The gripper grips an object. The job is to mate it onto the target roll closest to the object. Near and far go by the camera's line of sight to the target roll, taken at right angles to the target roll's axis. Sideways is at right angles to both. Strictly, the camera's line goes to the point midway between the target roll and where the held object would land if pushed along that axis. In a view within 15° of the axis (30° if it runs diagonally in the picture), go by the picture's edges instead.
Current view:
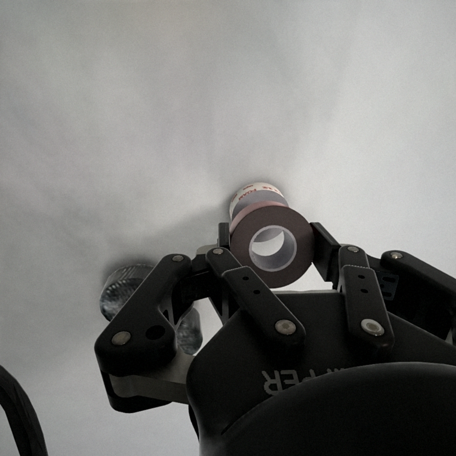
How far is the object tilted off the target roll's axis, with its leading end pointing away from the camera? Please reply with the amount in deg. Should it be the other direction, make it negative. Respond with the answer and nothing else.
18
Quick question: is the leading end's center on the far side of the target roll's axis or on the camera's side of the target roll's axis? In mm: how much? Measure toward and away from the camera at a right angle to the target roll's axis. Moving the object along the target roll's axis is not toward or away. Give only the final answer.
Far side, 2.6 mm
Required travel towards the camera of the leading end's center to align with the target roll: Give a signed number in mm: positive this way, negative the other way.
2.6
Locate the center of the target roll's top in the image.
[260, 217]
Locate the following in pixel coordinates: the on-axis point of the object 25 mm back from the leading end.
[273, 248]
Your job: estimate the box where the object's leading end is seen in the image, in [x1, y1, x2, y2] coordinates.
[228, 200, 303, 273]
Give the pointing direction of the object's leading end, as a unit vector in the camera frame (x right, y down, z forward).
[-0.03, -0.21, 0.98]
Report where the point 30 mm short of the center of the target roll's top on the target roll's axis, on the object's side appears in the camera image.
[269, 237]
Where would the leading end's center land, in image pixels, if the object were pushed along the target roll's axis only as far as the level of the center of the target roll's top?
[259, 221]
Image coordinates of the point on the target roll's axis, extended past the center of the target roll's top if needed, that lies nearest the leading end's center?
[268, 234]
